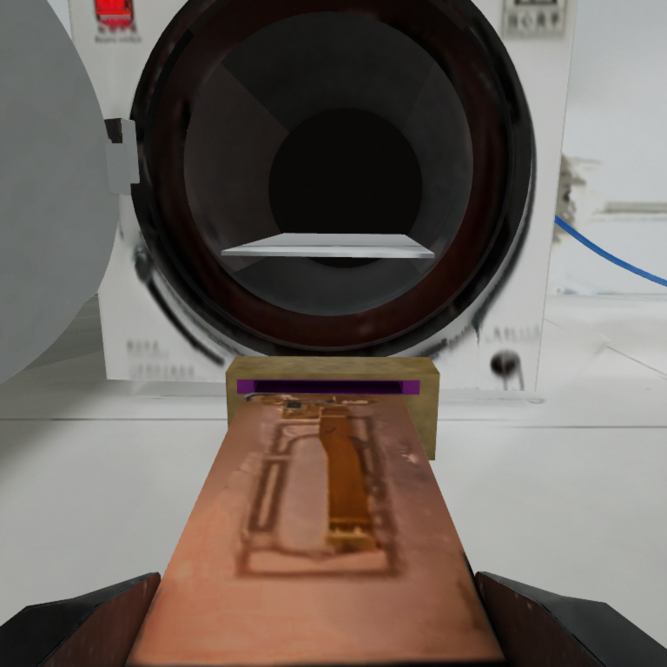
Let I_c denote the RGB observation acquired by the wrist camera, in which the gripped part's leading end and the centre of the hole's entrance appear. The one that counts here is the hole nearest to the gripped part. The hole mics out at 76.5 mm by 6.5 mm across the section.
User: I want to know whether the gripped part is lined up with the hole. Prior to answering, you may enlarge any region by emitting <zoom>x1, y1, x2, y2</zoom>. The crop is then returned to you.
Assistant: <zoom>80, 267, 480, 667</zoom>
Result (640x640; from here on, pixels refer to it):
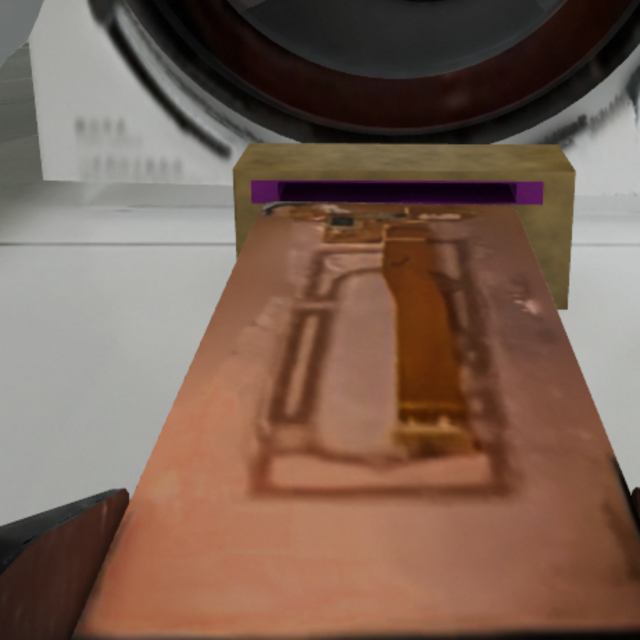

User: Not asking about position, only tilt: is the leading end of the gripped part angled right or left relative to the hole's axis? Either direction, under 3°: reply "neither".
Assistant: neither

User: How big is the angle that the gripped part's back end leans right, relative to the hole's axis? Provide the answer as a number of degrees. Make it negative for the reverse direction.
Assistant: 0.4

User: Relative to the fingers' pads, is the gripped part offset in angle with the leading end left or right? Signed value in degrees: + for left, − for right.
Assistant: -1.0

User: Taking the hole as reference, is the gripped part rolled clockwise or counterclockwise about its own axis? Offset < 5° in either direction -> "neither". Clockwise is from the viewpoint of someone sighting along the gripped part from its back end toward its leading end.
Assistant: neither

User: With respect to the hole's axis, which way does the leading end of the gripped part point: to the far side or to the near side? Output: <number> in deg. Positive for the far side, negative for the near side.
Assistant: -0.3

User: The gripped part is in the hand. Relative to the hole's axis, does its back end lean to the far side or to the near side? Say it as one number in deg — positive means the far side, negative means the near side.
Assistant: 0.3

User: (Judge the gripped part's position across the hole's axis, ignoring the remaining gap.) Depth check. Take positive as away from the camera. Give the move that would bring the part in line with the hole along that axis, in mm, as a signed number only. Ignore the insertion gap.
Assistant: +4

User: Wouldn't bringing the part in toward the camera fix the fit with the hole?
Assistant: No

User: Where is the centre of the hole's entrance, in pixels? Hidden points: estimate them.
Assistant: (397, 192)

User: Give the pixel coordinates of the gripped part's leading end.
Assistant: (389, 207)

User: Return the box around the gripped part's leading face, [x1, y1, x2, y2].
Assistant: [270, 200, 508, 214]

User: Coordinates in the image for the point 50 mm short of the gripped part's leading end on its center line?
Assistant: (388, 287)

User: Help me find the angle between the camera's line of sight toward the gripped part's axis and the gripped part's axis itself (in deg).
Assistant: 21.2°

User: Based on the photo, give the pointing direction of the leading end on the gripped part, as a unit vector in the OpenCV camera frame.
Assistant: [-0.01, -0.24, 0.97]

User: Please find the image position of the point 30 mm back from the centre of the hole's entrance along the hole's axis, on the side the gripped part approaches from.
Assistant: (396, 228)

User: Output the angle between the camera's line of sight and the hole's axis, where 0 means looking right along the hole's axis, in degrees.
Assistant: 19.8°

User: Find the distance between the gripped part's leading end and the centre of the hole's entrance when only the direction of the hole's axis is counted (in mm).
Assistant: 25 mm

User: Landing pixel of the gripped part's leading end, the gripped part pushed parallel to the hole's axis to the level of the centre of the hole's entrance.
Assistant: (390, 179)

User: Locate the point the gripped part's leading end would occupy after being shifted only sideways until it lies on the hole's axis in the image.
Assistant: (397, 222)

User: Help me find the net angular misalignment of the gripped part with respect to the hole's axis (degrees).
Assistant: 0.5°
